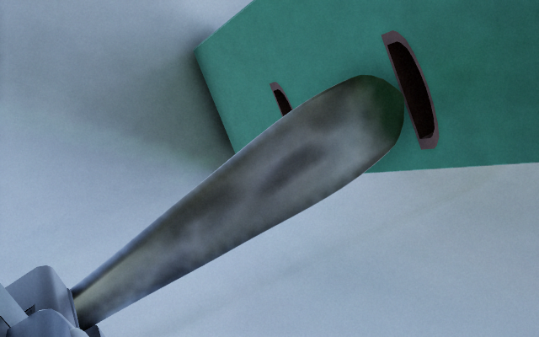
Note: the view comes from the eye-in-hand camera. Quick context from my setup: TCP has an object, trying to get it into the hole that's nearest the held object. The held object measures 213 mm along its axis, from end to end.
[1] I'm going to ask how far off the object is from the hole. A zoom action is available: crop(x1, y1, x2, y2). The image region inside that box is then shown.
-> crop(210, 0, 520, 310)
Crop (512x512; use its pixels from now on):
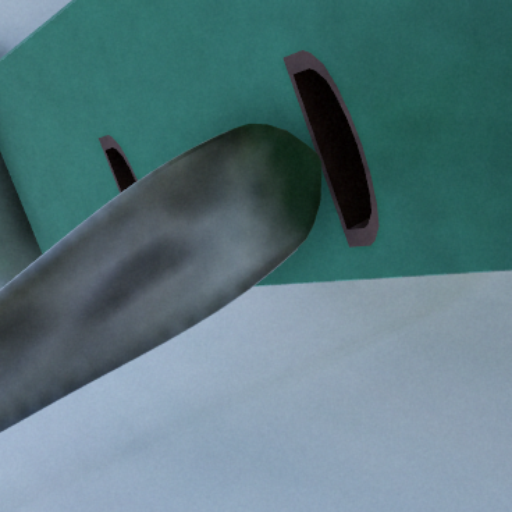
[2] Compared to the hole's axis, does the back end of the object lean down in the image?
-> yes
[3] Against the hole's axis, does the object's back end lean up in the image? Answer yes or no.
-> no
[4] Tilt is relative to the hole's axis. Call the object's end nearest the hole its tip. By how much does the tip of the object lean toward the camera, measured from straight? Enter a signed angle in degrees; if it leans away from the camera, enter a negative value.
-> 8°
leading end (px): (315, 157)
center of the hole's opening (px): (338, 148)
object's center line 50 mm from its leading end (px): (30, 346)
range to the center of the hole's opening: 12.6 cm
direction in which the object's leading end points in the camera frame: [0.80, -0.52, 0.30]
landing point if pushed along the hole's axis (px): (339, 146)
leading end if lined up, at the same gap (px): (314, 160)
